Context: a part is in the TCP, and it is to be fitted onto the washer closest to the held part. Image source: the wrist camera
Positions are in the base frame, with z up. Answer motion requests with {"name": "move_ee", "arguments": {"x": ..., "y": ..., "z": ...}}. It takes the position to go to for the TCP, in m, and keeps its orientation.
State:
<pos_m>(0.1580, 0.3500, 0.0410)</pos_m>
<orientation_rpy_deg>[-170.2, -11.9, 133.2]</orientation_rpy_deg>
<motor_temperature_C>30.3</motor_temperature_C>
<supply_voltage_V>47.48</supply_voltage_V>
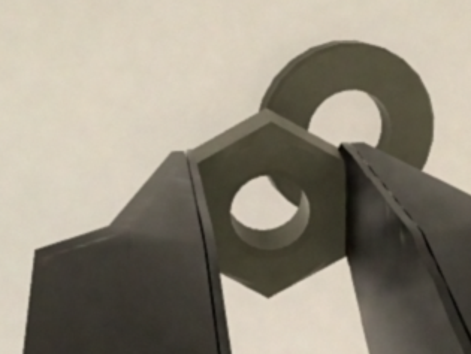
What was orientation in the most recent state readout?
[-170.2, -11.9, 133.2]
